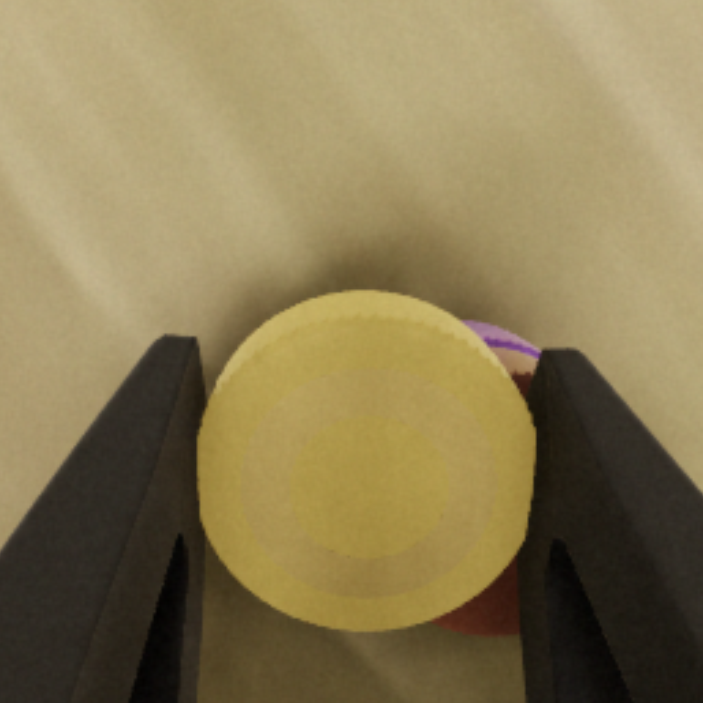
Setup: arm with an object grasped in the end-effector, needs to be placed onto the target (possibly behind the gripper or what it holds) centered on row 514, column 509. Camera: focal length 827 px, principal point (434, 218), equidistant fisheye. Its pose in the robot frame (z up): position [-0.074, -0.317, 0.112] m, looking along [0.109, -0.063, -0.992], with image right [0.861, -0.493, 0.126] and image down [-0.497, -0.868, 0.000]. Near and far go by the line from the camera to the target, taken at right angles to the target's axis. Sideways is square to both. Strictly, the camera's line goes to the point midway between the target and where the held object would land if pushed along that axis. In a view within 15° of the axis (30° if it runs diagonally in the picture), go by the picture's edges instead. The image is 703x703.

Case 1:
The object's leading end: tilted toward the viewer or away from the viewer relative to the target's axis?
toward

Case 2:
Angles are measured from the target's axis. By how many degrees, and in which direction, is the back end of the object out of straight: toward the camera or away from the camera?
5.5°, away from the camera

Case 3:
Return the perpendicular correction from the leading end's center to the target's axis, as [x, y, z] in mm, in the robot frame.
[8.2, -14.6, 0.0]

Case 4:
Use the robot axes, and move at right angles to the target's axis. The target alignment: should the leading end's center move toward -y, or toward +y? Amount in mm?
14.6 mm -y

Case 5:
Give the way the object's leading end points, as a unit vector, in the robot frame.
[0.06, 0.09, -0.99]

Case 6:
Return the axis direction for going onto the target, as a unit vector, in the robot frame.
[0.00, 0.00, -1.00]

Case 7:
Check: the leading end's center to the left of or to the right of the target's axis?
left

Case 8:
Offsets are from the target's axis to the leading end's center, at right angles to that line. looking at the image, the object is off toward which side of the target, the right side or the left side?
the left side

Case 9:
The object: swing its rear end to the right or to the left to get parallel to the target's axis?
right

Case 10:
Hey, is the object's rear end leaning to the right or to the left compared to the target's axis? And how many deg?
2.4° left

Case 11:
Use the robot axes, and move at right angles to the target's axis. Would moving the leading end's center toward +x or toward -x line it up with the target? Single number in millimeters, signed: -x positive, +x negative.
-8.2

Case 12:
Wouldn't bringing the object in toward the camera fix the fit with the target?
No
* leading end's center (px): (364, 444)
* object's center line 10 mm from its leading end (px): (369, 488)
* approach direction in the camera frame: [-0.13, 0.00, 0.99]
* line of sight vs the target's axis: 23.9°
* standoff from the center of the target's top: 2.5 mm
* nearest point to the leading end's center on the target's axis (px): (514, 522)
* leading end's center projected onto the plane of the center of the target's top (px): (363, 437)
